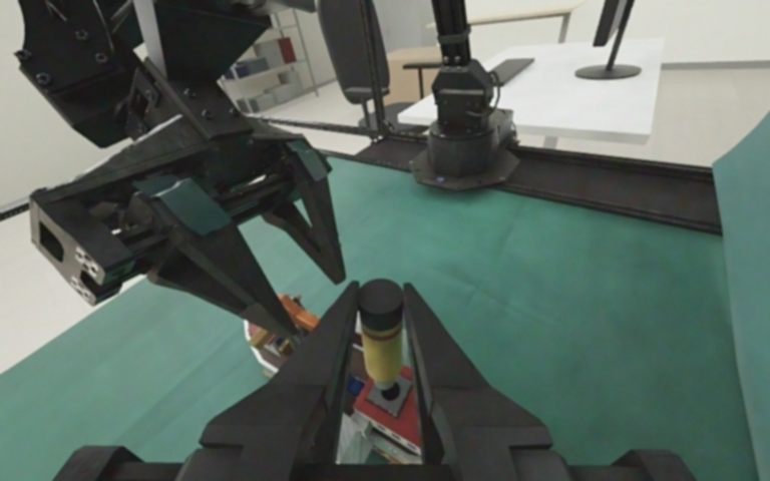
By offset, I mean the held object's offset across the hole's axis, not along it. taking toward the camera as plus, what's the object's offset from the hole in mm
+6.8 mm
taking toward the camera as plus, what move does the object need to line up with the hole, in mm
-6.8 mm
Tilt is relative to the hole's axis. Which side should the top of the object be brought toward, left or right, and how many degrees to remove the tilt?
Left, 7°
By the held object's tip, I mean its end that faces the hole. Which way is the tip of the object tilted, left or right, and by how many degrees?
Left, 7 degrees
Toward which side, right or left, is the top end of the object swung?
right
